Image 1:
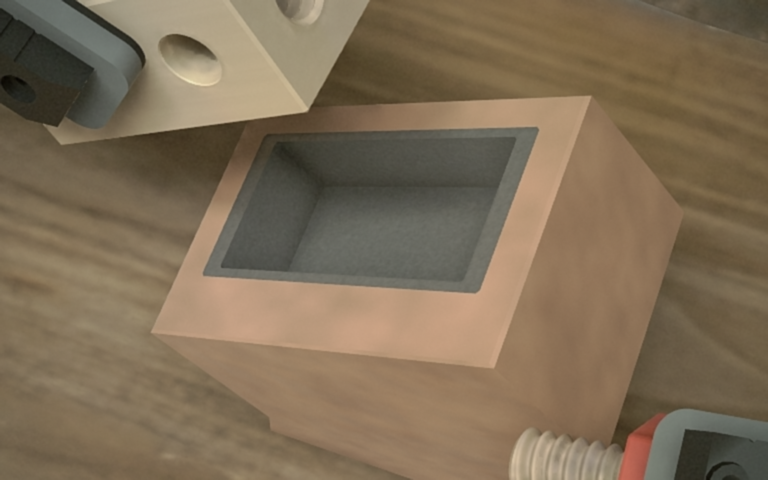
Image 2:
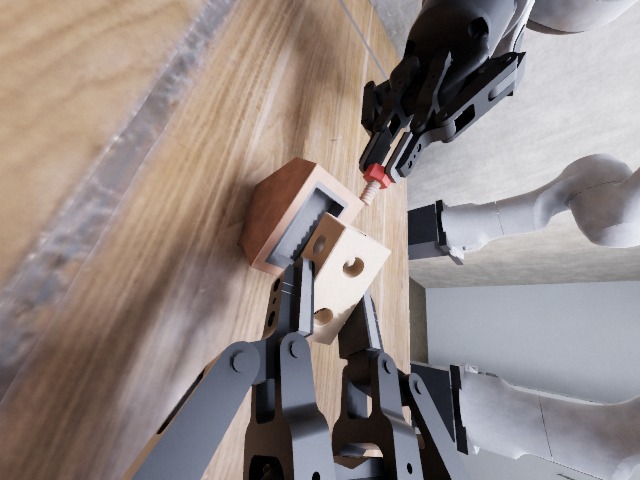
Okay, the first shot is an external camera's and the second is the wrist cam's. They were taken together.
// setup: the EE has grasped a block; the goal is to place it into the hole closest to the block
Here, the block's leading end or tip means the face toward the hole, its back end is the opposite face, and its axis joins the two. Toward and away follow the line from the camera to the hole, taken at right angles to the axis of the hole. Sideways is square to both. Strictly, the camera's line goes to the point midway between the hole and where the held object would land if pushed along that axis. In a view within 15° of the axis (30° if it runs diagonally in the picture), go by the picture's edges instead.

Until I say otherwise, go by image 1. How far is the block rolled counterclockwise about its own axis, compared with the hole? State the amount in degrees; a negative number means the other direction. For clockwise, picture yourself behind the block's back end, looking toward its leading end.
5

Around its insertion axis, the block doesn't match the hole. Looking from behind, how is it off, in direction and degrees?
Counter-clockwise by 5°

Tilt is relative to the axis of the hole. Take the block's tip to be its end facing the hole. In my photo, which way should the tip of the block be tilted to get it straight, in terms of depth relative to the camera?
Away from the camera

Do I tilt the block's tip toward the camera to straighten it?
No.

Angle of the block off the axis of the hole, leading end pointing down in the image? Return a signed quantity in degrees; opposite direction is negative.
9

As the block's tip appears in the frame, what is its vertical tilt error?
Tip tilted down

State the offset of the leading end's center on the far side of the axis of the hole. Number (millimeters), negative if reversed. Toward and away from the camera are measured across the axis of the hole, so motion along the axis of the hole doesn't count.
9.6
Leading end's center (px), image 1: [212, 73]
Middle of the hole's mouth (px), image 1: [361, 205]
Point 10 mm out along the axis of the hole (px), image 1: [331, 178]
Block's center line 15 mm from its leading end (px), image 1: [165, 12]
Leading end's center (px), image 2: [320, 265]
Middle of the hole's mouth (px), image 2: [308, 231]
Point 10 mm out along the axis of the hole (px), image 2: [313, 237]
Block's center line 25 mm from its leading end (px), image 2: [334, 288]
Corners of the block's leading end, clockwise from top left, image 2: [325, 211], [364, 232], [315, 311], [275, 299]
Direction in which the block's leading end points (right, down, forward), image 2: [-0.29, -0.35, 0.89]
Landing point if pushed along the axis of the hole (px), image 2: [298, 239]
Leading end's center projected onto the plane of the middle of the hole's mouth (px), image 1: [335, 187]
